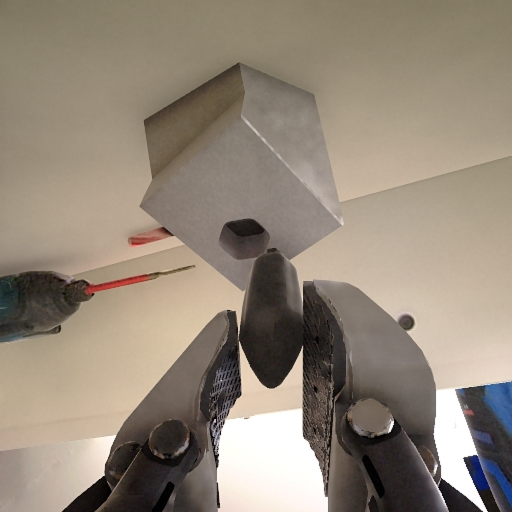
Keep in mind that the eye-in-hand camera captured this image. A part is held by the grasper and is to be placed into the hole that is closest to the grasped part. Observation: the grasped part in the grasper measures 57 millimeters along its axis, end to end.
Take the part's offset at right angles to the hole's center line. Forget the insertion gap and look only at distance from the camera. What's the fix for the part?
Move it toward the camera.

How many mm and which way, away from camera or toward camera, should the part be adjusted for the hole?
2.3 mm toward the camera.

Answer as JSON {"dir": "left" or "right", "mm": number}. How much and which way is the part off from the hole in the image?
{"dir": "right", "mm": 10.8}

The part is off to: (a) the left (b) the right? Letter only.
b

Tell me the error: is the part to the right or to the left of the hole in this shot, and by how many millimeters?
To the right, 10.8 millimeters
